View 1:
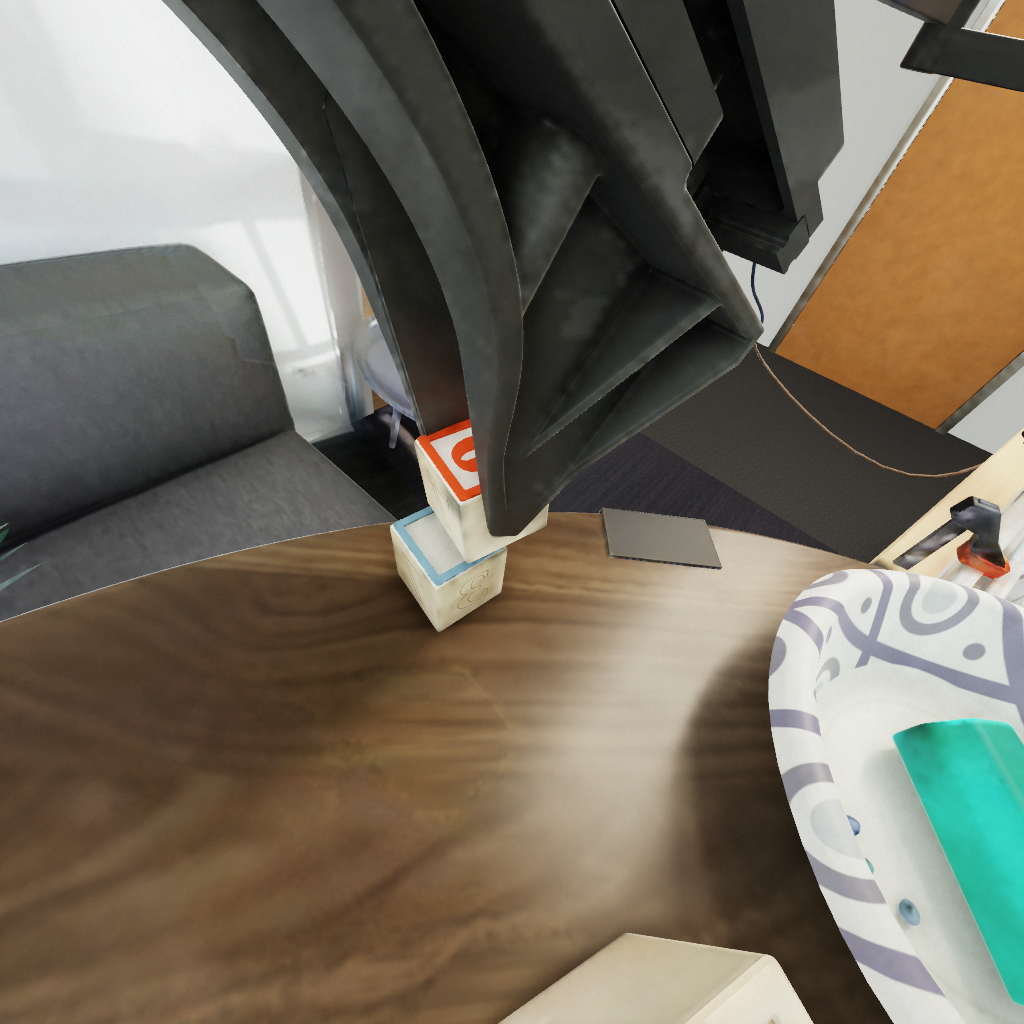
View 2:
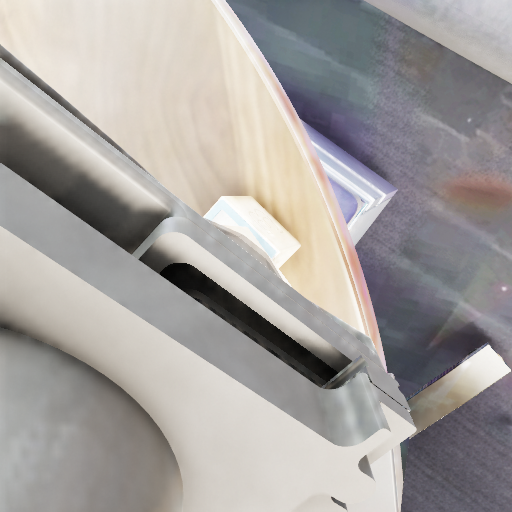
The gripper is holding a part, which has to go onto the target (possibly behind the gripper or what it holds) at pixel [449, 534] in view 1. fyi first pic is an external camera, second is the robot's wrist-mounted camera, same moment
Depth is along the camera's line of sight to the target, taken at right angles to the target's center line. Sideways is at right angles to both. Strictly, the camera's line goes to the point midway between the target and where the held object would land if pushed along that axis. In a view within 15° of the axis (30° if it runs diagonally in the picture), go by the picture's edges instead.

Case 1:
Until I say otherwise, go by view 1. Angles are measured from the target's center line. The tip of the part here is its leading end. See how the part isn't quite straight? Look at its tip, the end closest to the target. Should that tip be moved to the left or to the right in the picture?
Left
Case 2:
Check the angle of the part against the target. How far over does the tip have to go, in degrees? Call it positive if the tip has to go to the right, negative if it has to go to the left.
-6.0°
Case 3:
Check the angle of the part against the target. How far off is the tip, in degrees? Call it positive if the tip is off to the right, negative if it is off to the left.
+6.0°
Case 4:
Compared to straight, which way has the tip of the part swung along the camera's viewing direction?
Away from the camera
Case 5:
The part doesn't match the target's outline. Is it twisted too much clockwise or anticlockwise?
clockwise
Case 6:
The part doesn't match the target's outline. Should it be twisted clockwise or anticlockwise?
anticlockwise
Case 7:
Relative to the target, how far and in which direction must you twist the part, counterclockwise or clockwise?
Twist it 6.1° counterclockwise.
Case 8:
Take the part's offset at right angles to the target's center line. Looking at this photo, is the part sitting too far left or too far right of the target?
It's sitting too far right.
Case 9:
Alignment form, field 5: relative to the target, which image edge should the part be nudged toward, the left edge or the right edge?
Left edge
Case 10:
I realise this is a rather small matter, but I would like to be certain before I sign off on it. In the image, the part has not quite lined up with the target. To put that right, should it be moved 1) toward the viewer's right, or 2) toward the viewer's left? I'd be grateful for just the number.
2
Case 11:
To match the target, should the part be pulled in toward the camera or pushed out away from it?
Pulled in
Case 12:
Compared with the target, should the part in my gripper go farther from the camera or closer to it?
It should go closer to the camera.
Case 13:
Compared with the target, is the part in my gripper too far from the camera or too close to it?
It's too far from the camera.
